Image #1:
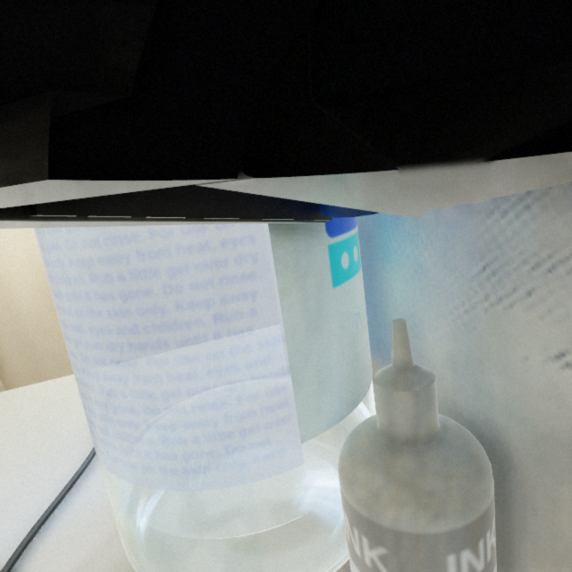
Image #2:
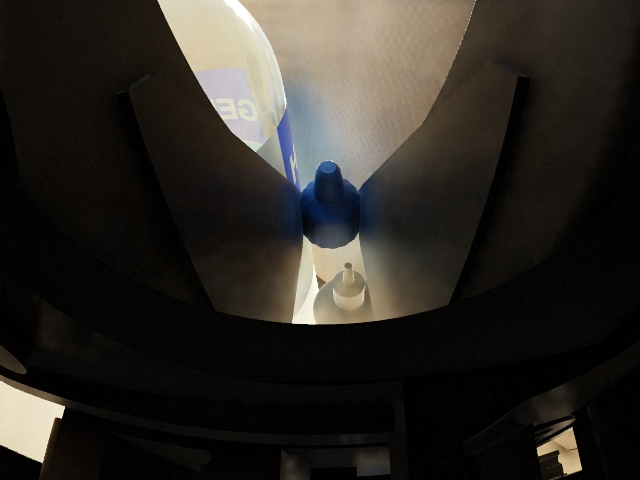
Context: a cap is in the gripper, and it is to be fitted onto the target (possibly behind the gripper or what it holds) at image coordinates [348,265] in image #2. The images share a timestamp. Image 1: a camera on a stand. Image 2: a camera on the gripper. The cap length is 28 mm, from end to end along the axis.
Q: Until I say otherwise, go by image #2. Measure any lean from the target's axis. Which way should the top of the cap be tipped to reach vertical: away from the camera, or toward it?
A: away
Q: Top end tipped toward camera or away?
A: toward
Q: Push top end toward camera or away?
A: away
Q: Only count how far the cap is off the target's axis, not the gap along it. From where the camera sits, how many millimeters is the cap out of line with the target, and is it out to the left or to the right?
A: 5.3 mm, to the left
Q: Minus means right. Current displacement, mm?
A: 5.3 mm
